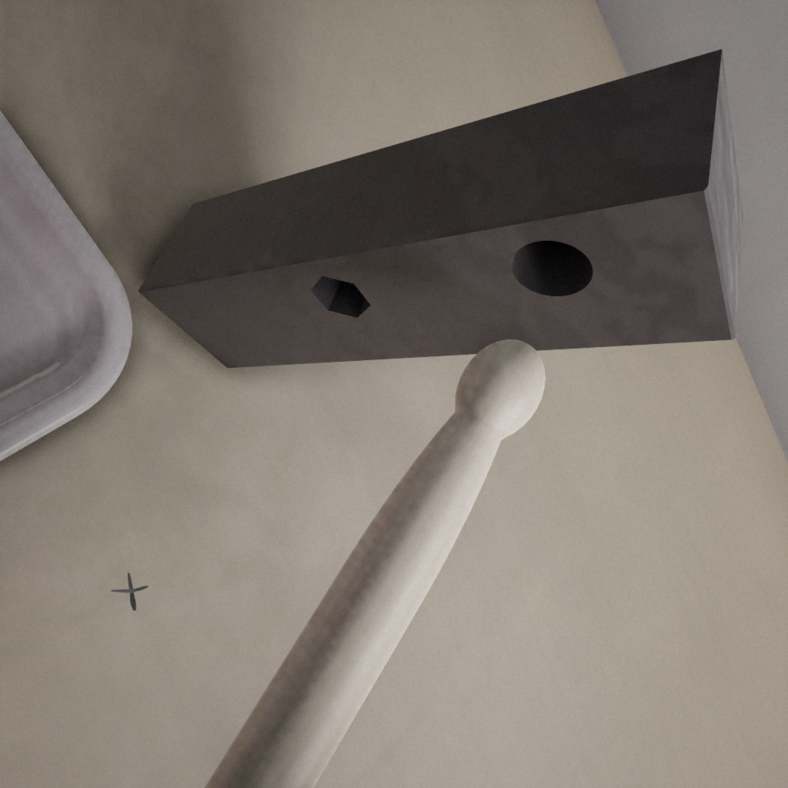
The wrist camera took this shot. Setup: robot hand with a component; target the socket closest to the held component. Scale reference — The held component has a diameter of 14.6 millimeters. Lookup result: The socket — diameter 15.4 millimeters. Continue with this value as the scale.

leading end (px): (526, 345)
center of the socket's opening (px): (551, 269)
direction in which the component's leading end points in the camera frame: [0.53, -0.82, 0.22]
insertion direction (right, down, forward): [0.30, -0.84, 0.45]
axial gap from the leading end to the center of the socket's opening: 16.6 mm
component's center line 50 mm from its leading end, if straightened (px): (457, 619)
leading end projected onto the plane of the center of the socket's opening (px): (543, 277)
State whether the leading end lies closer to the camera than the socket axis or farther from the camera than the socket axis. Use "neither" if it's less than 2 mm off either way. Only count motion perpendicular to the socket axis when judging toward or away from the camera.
farther
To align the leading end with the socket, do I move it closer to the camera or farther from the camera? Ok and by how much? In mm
closer, 2.5 mm
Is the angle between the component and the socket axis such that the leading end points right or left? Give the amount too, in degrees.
right, 16°
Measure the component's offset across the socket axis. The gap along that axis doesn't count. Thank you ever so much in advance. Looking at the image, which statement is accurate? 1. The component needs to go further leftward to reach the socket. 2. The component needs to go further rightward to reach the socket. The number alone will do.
2
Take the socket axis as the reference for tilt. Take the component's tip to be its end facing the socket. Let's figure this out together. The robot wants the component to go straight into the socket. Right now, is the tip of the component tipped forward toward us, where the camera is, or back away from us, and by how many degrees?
Forward toward us, 11 degrees.
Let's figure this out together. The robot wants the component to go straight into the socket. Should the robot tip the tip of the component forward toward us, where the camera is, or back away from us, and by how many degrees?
Back away from us, 11 degrees.
